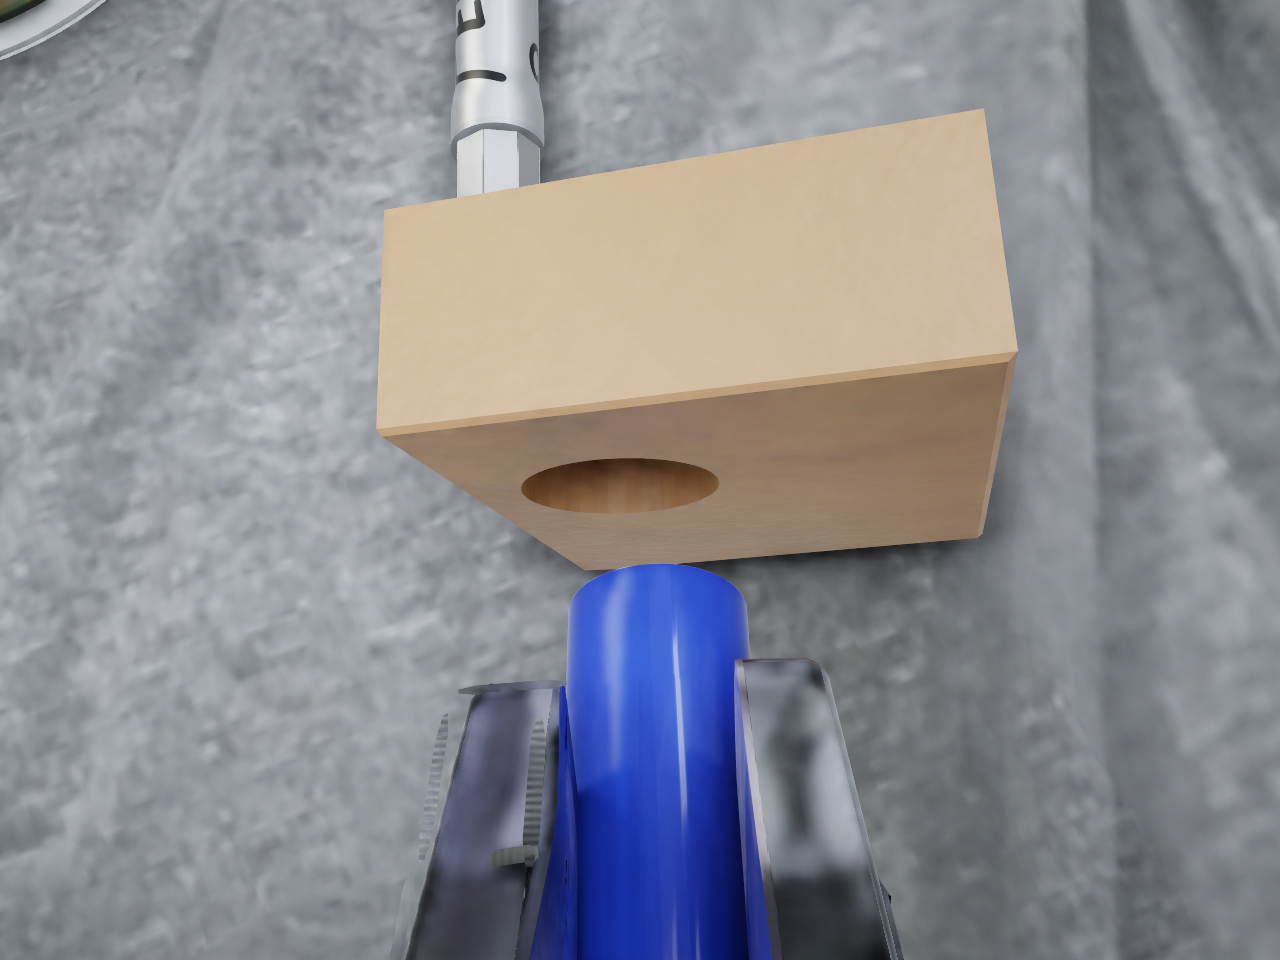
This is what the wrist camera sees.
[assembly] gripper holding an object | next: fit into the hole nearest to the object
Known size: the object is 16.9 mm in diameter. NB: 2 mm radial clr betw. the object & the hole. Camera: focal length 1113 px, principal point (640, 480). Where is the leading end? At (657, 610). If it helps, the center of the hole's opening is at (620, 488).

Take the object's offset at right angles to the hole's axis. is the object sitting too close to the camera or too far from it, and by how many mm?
too close to the camera, 8.4 mm

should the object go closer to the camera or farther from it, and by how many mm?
farther from the camera, 8.4 mm

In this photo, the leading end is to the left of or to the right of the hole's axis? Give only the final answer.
right

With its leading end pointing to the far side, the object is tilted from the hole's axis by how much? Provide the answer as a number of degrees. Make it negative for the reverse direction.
21

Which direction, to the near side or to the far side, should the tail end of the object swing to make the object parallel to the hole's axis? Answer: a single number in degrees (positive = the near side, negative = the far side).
-21

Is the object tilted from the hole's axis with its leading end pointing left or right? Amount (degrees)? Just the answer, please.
1 deg right
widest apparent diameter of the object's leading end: 178 px
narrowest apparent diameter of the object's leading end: 91 px
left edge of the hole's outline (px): (521, 491)
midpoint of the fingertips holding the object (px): (659, 781)
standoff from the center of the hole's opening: 0.0146 m
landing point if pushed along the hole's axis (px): (651, 463)
